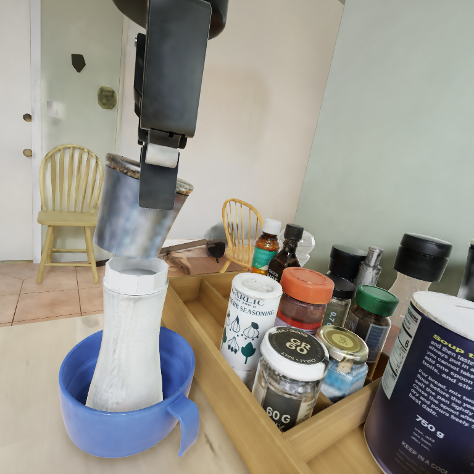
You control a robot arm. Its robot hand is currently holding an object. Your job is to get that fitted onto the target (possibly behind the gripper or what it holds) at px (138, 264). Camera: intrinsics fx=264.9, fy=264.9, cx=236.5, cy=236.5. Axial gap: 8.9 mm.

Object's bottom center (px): (127, 246)
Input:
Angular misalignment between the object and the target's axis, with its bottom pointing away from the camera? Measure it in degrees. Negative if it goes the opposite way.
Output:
-1
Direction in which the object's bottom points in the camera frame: [-0.37, 0.92, 0.15]
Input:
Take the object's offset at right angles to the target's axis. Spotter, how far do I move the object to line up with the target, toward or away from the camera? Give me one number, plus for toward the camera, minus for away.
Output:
+12.2 mm
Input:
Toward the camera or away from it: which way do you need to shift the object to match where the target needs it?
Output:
Toward
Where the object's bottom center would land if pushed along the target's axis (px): (126, 257)
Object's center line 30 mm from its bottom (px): (139, 210)
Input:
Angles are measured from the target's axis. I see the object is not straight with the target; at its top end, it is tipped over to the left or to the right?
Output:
It is tipped to the right.
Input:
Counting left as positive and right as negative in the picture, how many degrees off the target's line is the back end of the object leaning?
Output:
-12°
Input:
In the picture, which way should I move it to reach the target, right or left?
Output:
right
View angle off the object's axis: 72°
